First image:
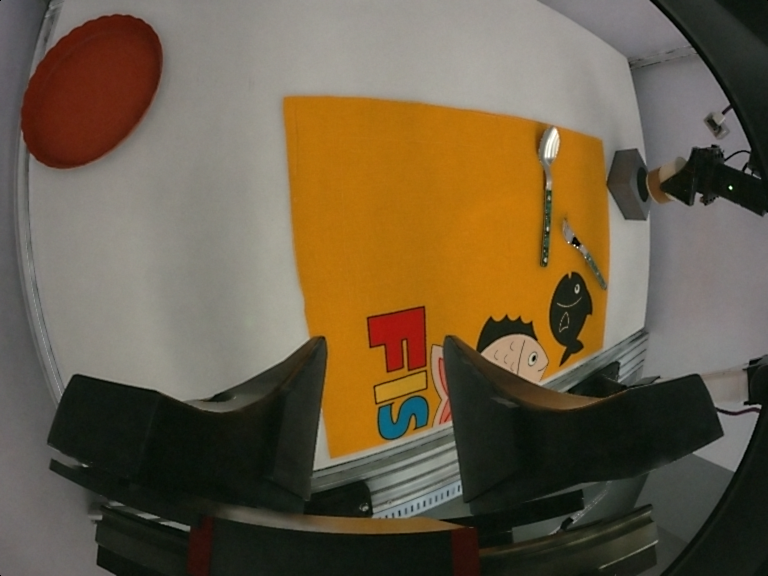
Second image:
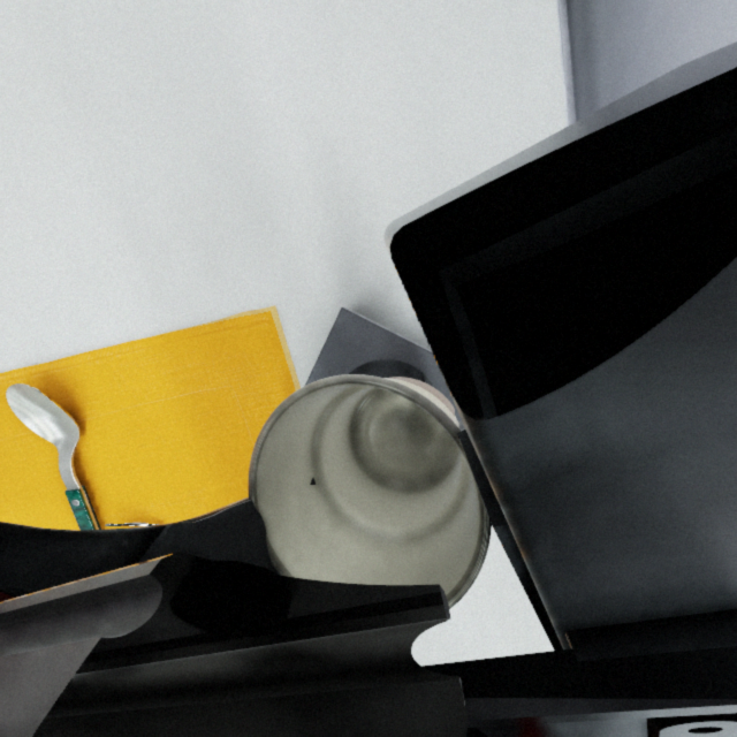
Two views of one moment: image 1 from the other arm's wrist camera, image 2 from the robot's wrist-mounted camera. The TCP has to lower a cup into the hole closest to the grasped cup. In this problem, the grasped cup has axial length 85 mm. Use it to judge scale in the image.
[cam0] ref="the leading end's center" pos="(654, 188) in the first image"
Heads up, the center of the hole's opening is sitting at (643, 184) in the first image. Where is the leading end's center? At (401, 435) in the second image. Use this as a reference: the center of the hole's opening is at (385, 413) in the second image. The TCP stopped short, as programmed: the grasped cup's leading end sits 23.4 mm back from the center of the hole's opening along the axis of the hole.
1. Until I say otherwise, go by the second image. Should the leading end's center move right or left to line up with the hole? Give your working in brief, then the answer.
Leading end at (401, 435), hole at (385, 413)
Gap along the axis ≈ 23.4 mm
Pushed straight in, it lands at (397, 420)
Its miss has a component of 10.0 px right
Scale that way ≈ 1.51 px/mm
Offset = 10.0 / 1.51 = 6.6 mm
=> Left
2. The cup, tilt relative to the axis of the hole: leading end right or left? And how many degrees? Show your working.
Leading end at (401, 435)
50 mm back along its center line: (381, 464)
If it were straight, that would be at (415, 485)
The difference has a component of 28.7 px left
At about 2.4 px/mm, that's 28.7 / 2.4 = 12.0 mm
Its tail end leans asin(12.0 / 50) = 14° that way, so its leading end points right
=> 14° right
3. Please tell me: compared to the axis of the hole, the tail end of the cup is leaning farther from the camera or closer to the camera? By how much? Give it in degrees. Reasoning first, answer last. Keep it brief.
Leading end at (401, 435)
50 mm back along its center line: (381, 464)
If it were straight, that would be at (415, 485)
The difference has a component of 23.9 px closer to the camera
At about 2.18 px/mm, that's 23.9 / 2.18 = 11.0 mm
Its tail end leans asin(11.0 / 50) = 13° that way, so its leading end points farther from the camera
=> 13° closer
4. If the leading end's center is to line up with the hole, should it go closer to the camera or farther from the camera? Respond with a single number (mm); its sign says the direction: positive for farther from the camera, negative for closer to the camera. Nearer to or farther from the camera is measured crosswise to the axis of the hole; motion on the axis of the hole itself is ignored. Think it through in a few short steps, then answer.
The second image: leading end at (401, 435), hole at (385, 413)
The first image: leading end at (654, 188), hole at (643, 184)
Let g be the gap along the axis, d the offset away from the second image's camera, and s the offset to the right in the second image
s ≈ 6.6 mm
In the second image it looks 14.3 mm out along the axis: 0.34 g + 0.94 d - 0.05 s = 14.3
In the first image it looks 23.9 mm out along the axis: 0.93 g - 0.03 d + 0.37 s = 23.9
Solving: g = 23.3 mm, d = 7.1 mm
=> -7.1
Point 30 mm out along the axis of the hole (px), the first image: (656, 184)
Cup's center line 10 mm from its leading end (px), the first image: (658, 186)
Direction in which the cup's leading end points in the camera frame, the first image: [-0.13, 0.04, 0.99]
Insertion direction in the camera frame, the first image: [-0.39, -0.15, 0.91]
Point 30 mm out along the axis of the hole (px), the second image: (389, 431)
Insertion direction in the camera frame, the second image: [0.00, -0.19, 0.98]
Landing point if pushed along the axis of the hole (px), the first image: (644, 188)
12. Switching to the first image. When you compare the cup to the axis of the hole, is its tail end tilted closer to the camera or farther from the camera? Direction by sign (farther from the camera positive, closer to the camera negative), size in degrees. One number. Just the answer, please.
-13
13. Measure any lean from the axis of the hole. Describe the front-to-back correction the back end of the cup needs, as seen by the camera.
Leaning away from the camera
